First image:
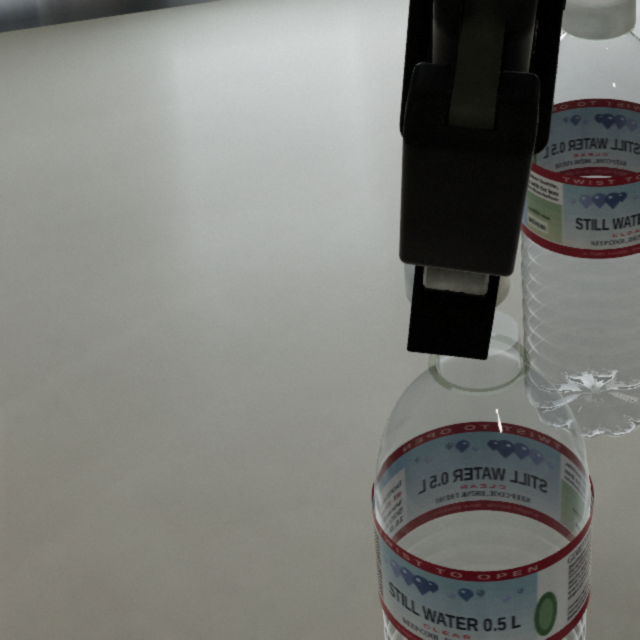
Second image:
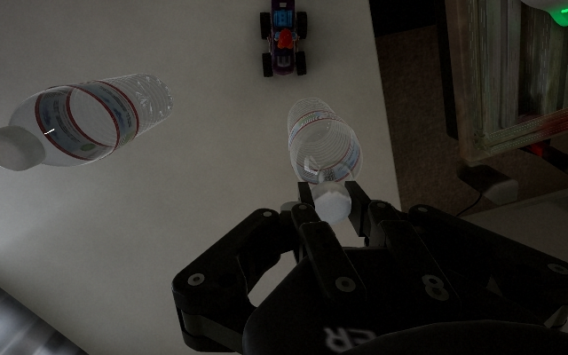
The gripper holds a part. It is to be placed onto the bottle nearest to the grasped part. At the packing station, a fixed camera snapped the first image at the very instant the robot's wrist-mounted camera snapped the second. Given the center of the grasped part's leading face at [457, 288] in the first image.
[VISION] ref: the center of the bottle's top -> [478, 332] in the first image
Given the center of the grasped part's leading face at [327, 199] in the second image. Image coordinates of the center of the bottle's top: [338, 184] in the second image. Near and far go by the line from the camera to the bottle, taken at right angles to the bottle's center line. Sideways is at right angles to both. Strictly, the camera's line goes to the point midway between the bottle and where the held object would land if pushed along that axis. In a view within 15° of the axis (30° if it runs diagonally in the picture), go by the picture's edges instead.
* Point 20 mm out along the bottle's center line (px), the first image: [476, 270]
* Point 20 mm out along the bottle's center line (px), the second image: [345, 200]
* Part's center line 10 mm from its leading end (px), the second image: [330, 207]
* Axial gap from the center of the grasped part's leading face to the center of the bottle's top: 8 mm
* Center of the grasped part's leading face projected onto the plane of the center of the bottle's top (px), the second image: [325, 192]
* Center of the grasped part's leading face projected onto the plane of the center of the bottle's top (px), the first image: [458, 313]
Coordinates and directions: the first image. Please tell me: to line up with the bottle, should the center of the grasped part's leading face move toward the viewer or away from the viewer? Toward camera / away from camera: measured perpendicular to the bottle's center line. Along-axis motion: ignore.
Toward
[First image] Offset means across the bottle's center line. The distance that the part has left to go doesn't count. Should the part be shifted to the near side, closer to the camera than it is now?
Yes
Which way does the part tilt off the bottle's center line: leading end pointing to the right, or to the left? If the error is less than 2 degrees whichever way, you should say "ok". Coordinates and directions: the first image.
ok
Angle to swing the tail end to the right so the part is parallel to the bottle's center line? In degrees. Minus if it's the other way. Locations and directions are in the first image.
0.8
